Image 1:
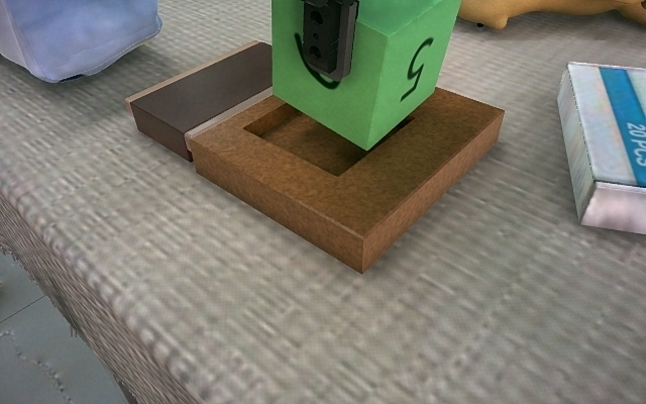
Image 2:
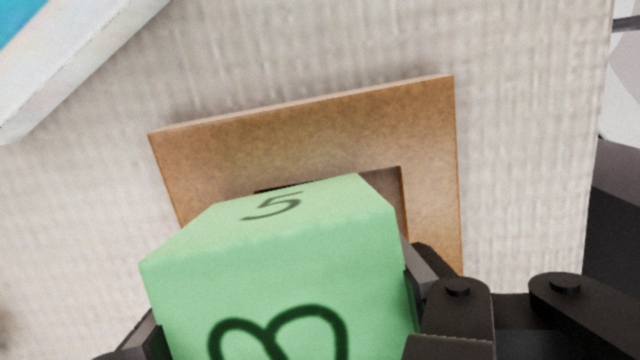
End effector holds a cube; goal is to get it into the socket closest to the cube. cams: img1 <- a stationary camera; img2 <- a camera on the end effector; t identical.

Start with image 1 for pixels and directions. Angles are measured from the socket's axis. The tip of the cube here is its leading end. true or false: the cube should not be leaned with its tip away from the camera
true
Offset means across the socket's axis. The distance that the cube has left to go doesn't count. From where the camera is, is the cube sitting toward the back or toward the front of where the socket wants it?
back
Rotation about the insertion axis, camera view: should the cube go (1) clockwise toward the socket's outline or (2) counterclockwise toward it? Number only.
1
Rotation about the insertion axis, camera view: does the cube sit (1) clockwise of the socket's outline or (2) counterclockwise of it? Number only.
2
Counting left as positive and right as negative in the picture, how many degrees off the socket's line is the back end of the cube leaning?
-5.4°
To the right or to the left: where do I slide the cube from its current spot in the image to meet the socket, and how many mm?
To the left, 13.9 mm
